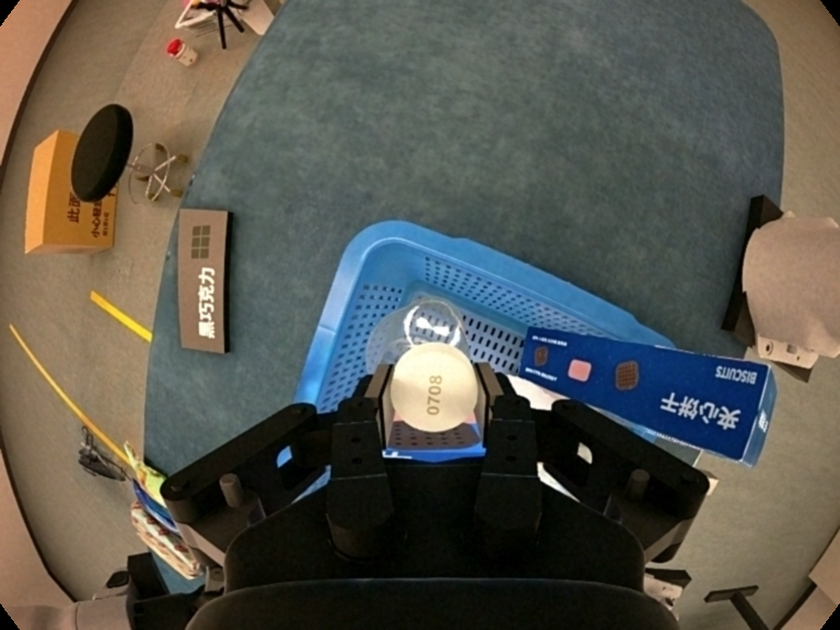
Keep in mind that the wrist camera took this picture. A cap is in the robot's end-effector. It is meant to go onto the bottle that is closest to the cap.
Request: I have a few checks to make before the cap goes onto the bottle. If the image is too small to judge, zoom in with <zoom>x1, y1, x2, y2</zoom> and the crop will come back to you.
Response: <zoom>280, 300, 500, 520</zoom>
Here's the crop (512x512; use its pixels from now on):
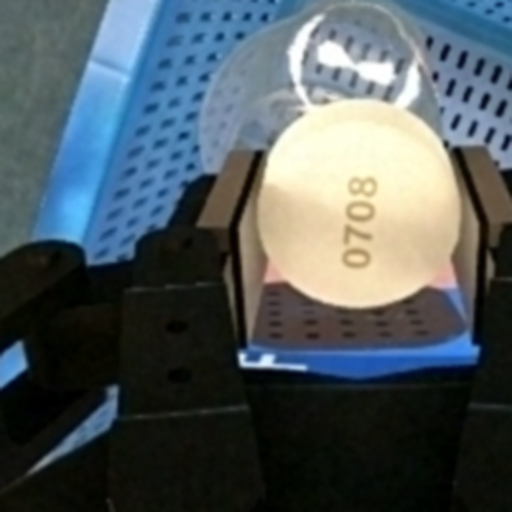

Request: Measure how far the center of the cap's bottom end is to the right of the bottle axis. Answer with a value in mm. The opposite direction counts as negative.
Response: 11.2

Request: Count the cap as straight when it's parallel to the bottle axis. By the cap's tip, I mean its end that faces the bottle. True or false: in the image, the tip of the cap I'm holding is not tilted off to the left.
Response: False

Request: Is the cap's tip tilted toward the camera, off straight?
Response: Yes.

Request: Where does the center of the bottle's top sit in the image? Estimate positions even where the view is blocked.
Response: [301, 176]

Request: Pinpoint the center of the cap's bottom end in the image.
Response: [358, 185]

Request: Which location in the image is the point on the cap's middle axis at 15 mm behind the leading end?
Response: [359, 219]

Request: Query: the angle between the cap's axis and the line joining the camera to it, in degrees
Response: 24°

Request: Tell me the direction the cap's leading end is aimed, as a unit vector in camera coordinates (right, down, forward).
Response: [0.03, -0.23, 0.97]

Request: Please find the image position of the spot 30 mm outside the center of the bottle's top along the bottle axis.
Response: [276, 224]

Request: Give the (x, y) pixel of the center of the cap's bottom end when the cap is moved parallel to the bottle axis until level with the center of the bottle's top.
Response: [360, 178]

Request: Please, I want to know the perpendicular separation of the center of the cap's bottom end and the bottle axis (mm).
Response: 11.9 mm
